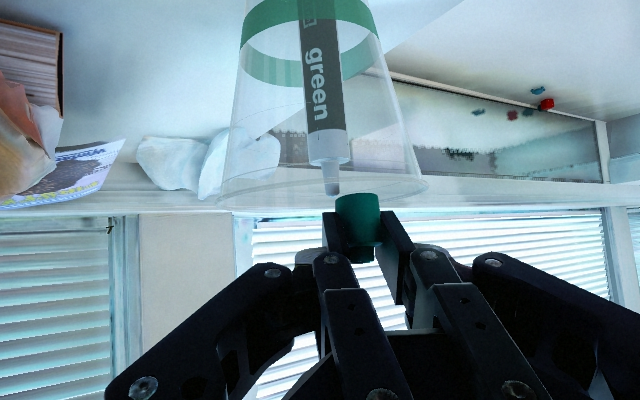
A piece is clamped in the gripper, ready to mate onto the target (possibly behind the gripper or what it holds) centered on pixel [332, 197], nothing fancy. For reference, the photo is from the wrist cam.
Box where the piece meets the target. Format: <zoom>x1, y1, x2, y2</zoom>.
<zoom>290, 170, 400, 280</zoom>
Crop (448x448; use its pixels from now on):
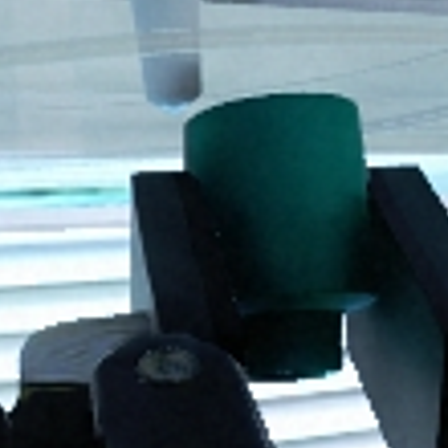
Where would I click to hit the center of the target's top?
(174,110)
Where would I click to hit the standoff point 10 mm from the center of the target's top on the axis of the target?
(183,205)
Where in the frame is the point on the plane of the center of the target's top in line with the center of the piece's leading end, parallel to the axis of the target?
(268,99)
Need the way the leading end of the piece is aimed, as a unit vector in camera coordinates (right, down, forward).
[-0.05, -0.96, 0.27]
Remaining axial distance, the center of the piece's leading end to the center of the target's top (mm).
1 mm
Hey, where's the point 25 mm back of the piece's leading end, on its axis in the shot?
(289,355)
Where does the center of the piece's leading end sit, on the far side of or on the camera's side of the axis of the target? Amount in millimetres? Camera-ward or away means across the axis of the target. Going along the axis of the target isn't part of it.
Unclear from this view: somewhere between 12 mm to the camera's side and 2 mm to the far side. A closer look or another angle would help.
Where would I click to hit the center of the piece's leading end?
(269,113)
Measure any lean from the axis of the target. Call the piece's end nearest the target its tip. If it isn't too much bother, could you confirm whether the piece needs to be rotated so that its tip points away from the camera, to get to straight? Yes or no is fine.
No
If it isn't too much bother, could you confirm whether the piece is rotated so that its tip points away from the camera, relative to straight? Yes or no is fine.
Yes
